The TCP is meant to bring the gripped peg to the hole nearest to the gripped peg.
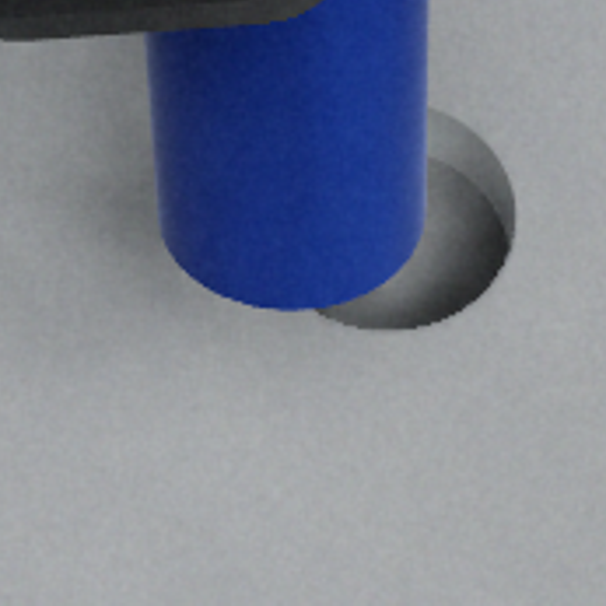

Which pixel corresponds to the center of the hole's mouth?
[384, 210]
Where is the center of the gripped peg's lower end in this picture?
[290, 212]
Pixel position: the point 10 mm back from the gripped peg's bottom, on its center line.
[287, 96]
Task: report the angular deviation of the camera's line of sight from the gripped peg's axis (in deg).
42°
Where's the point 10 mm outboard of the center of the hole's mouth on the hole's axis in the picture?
[384, 139]
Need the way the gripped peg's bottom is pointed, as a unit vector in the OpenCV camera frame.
[0.08, 0.76, 0.64]
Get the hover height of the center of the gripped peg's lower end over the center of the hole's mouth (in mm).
16.8 mm
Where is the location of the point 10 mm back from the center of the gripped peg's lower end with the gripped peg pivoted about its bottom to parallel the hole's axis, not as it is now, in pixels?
[286, 133]
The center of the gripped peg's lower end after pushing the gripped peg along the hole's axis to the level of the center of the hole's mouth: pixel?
[297, 329]
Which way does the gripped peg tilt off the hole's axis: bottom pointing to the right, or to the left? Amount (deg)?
left, 1°
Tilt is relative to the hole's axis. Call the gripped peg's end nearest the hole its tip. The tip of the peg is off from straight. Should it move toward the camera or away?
away
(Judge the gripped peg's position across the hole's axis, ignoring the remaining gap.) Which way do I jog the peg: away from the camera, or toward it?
away
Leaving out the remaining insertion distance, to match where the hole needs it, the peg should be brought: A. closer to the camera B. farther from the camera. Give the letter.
B
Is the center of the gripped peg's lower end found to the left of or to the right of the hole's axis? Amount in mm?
left, 6.0 mm
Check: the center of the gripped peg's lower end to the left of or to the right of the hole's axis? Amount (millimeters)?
left, 6.0 mm
